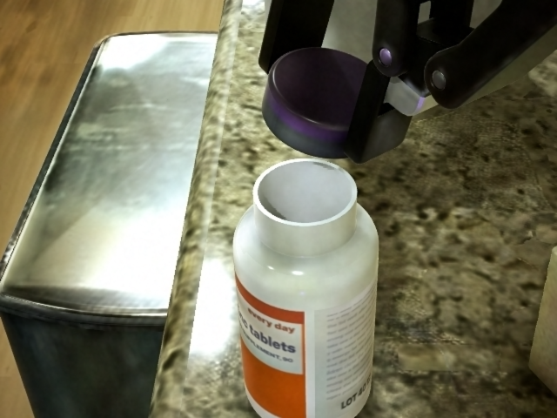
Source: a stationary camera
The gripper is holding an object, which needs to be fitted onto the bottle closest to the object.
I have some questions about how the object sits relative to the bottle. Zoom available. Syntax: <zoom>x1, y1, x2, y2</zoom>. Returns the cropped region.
<zoom>220, 40, 460, 280</zoom>
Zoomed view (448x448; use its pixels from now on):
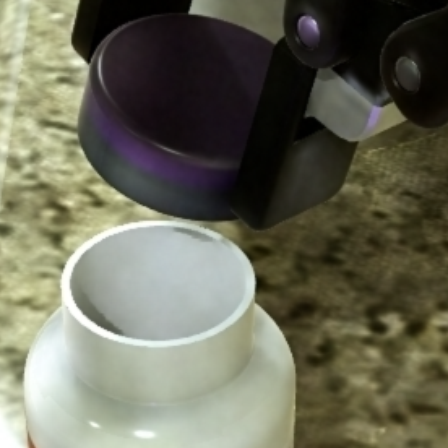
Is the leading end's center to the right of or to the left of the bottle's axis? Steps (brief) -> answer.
Leading end at (188, 143), bottle at (157, 281)
Gap along the axis ≈ 19.7 mm
Pushed straight on, it lands at (188, 232)
Its miss has a component of 31.2 px to the right
Scale that way ≈ 5.63 px/mm
Offset = 31.2 / 5.63 = 5.5 mm
Answer: Right
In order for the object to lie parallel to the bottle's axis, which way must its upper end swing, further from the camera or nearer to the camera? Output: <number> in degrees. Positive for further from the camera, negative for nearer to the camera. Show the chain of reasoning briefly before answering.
Leading end at (188, 143)
10 mm back along its center line: (201, 99)
If it were straight, that would be at (188, 95)
The difference has a component of 2.8 px nearer to the camera
At about 3.38 px/mm, that's 2.8 / 3.38 = 0.8 mm
Its upper end leans asin(0.8 / 10) = 5° that way, so its leading end points further from the camera
Answer: +5
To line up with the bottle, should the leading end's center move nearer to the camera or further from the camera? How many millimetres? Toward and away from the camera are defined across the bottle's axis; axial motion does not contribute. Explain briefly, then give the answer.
Leading end at (188, 143), bottle at (157, 281)
Gap along the axis ≈ 19.7 mm
Pushed straight on, it lands at (188, 232)
Its miss has a component of 48.4 px further from the camera
Scale that way ≈ 3.59 px/mm
Offset = 48.4 / 3.59 = 13.5 mm
Answer: Nearer, 13.5 mm
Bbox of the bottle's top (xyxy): [61, 220, 255, 346]
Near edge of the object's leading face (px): (188, 221)
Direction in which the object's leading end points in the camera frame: [-0.18, 0.68, 0.72]
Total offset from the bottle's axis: 14.6 mm
